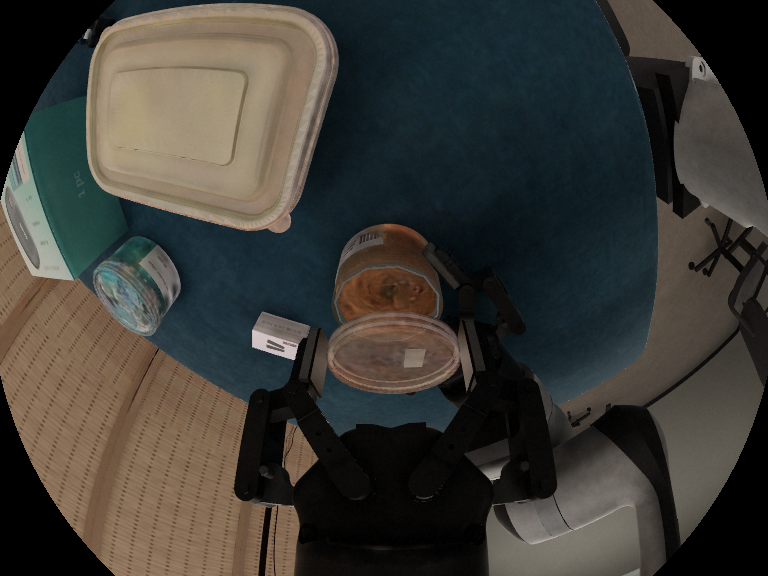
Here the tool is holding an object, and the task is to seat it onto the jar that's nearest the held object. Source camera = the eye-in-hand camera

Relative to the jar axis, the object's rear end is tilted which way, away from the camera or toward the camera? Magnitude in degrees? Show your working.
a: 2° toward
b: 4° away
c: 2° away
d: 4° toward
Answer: If it were straight, the object would be seen about 54° from end-on
It's seen about 58° from end-on
Its rear end leans 58 - 54 = 4° away from the camera, so its leading end points toward the camera
So: b
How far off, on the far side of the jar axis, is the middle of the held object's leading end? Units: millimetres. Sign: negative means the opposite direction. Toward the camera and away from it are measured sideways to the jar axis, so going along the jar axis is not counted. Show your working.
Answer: Leading end at (393, 352), jar at (387, 309)
Gap along the axis ≈ 36.7 mm
Pushed straight on, it lands at (392, 313)
Its miss has a component of 4.7 px away from the camera
Scale that way ≈ 0.95 px/mm
Offset = 4.7 / 0.95 = 4.9 mm
So: 4.9
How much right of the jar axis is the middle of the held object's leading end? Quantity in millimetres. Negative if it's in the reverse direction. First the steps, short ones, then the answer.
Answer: Leading end at (393, 352), jar at (387, 309)
Gap along the axis ≈ 36.7 mm
Pushed straight on, it lands at (392, 313)
Its miss has a component of 5.1 px right
Scale that way ≈ 1.34 px/mm
Offset = 5.1 / 1.34 = 3.8 mm
So: 3.8
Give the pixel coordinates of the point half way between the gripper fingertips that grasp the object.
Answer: (391, 328)
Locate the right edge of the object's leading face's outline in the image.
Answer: (457, 350)
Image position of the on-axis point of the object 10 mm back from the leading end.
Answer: (393, 365)
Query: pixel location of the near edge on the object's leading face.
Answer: (393, 310)
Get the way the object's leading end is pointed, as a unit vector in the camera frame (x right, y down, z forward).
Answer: [0.01, -0.70, 0.71]
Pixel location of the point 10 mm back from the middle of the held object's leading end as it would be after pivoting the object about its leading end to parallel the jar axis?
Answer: (393, 365)
